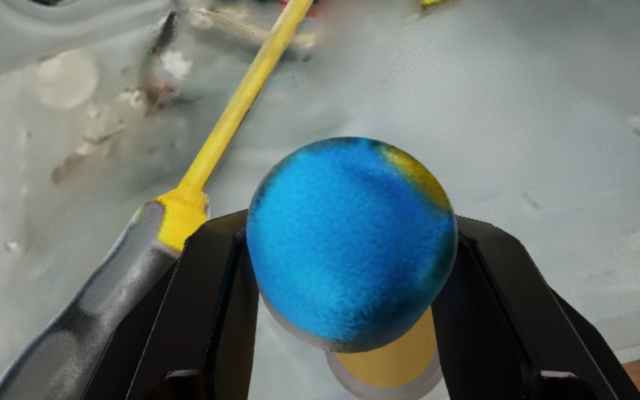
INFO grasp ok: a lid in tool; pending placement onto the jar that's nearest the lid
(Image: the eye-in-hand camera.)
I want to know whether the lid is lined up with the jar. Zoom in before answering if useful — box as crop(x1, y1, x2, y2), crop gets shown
crop(170, 80, 490, 400)
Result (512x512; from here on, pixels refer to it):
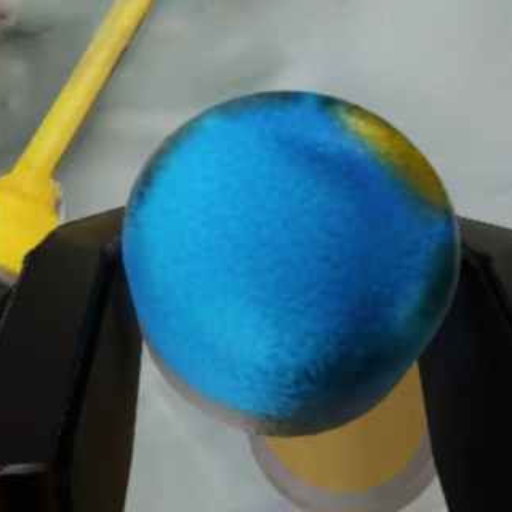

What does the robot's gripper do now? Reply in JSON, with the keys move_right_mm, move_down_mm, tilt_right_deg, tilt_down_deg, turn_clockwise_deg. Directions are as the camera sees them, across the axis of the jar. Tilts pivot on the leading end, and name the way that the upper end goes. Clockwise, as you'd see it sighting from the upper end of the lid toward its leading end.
{"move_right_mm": 5.7, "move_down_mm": 10.5, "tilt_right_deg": -11, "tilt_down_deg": 8, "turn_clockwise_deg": 0}
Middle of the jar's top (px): (341,401)
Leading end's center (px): (280,292)
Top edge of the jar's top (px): (337,301)
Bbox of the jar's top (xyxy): [243, 303, 443, 508]
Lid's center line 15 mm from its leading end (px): (290,237)
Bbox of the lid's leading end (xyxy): [138, 170, 422, 438]
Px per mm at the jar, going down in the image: 7.6
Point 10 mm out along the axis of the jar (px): (337,393)

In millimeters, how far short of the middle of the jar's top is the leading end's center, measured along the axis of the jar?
Unclear from nearly end-on: probably 15 to 27 mm. A look from the side would help.
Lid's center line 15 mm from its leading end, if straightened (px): (262,259)
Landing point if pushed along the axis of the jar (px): (297,325)
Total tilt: 14 deg
